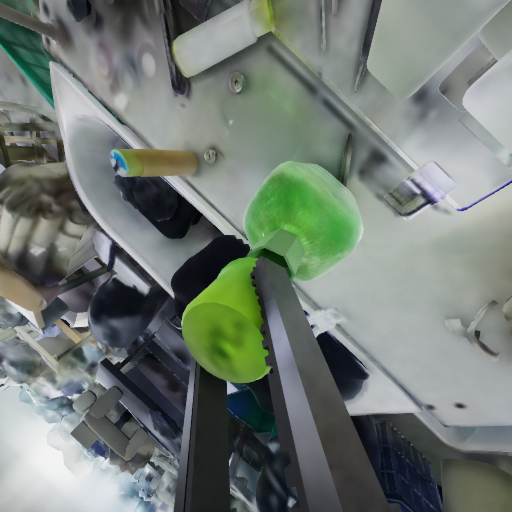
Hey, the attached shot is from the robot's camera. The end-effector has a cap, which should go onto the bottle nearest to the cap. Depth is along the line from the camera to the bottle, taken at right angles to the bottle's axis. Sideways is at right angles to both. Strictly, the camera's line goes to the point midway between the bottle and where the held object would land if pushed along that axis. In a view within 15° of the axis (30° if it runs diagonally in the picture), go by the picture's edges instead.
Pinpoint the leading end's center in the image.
(252, 293)
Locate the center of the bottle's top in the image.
(266, 271)
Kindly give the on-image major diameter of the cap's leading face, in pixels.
77
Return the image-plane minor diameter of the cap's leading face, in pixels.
63
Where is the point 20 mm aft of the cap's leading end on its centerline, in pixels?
(233, 318)
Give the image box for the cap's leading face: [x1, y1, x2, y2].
[218, 257, 291, 326]
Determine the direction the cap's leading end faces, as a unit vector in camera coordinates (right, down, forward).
[0.34, -0.29, 0.89]
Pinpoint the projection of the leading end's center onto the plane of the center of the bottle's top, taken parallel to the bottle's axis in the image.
(264, 274)
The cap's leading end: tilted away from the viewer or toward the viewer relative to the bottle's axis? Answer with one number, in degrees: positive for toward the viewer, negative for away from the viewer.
-9
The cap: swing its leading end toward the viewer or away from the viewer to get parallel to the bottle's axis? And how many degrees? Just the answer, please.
9° toward
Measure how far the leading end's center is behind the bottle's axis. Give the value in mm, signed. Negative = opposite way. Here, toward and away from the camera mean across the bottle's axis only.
2.9
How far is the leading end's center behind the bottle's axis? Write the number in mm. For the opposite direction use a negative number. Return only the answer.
2.9
